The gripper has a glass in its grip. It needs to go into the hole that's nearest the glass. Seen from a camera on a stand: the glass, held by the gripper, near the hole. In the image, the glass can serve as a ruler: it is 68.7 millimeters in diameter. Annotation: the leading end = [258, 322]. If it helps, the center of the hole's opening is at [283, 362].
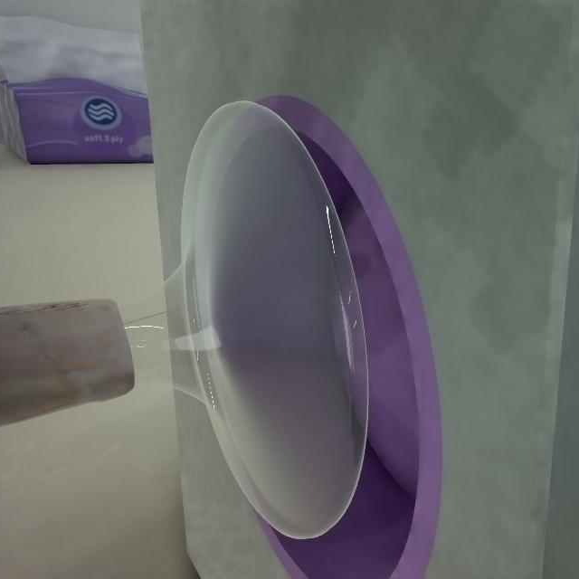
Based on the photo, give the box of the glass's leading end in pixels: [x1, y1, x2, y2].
[193, 102, 371, 535]
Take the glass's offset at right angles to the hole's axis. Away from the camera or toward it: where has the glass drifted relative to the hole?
Away from it
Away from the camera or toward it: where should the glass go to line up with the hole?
Toward it
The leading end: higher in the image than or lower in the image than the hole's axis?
higher
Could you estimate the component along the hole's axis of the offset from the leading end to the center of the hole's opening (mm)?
1.3 mm
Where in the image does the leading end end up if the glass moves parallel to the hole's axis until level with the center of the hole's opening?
[266, 321]
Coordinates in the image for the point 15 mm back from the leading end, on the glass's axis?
[157, 339]
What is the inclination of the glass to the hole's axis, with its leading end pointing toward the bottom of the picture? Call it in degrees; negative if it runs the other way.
-0.5
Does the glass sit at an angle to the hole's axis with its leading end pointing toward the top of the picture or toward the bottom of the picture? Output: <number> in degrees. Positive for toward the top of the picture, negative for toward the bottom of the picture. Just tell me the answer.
+0.5
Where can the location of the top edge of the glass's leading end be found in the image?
[221, 117]
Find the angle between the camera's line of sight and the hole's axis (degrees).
68.9 degrees
